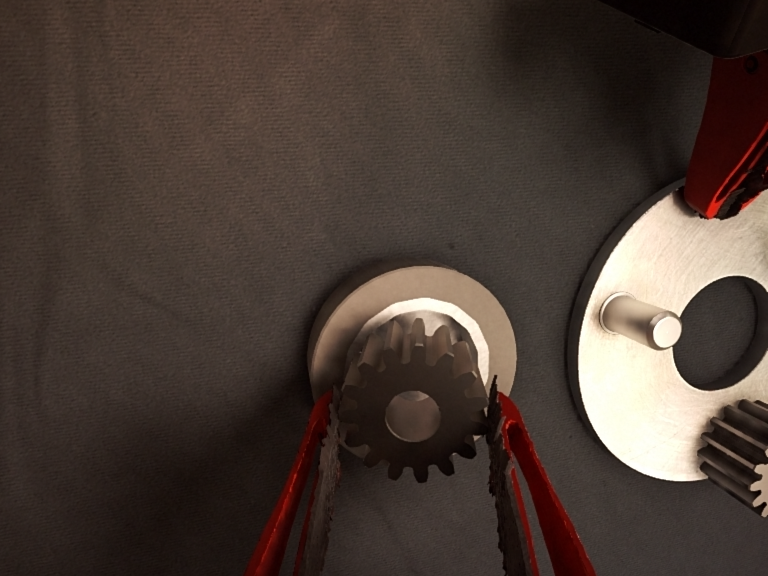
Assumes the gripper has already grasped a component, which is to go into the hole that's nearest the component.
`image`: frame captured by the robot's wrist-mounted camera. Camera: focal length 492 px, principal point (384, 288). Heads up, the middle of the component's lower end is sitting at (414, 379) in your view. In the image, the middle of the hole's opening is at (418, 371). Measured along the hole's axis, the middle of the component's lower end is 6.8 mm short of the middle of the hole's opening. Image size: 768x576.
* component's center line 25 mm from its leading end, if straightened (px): (438, 414)

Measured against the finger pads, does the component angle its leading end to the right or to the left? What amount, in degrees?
right, 0.7°
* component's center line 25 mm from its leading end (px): (412, 415)
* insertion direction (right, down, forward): [-0.21, -0.22, 0.95]

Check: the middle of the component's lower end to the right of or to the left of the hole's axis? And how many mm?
left, 3.6 mm

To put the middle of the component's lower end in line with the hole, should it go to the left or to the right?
right

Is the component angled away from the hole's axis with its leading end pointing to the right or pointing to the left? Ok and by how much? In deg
right, 16.3°

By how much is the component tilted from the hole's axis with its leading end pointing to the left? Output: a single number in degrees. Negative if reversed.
-16.3
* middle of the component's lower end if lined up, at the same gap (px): (424, 379)
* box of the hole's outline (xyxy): [355, 310, 478, 430]
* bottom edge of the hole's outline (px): (417, 430)
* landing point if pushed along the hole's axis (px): (408, 371)
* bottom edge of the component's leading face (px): (413, 438)
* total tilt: 16.3°
